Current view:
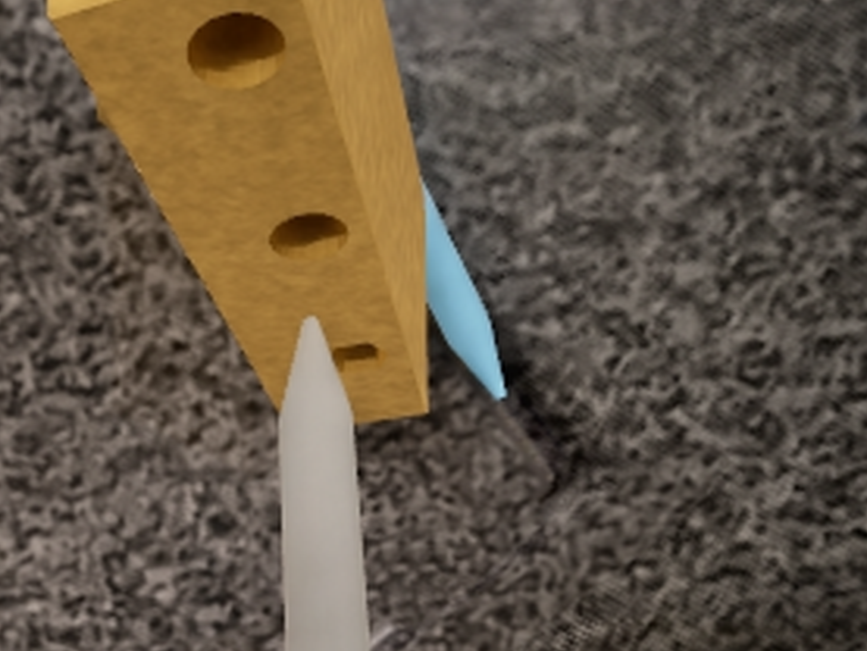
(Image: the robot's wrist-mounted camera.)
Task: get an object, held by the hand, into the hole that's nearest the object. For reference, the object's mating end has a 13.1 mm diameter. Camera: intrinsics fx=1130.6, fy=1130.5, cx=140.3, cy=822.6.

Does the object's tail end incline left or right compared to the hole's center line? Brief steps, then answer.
Leading end at (310, 322)
50 mm back along its center line: (322, 549)
If it were straight, that would be at (310, 582)
The difference has a component of 11.4 px right
At about 5.69 px/mm, that's 11.4 / 5.69 = 2.0 mm
Its tail end leans asin(2.0 / 50) = 2° that way, so its leading end points left
Answer: right

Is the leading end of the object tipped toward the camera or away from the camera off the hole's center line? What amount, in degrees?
away, 15°
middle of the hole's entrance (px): (309, 237)
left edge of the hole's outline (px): (269, 241)
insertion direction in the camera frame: [0.01, -1.00, 0.09]
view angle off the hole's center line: 58°
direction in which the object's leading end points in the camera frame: [0.01, -0.94, 0.35]
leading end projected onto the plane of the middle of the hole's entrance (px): (310, 237)
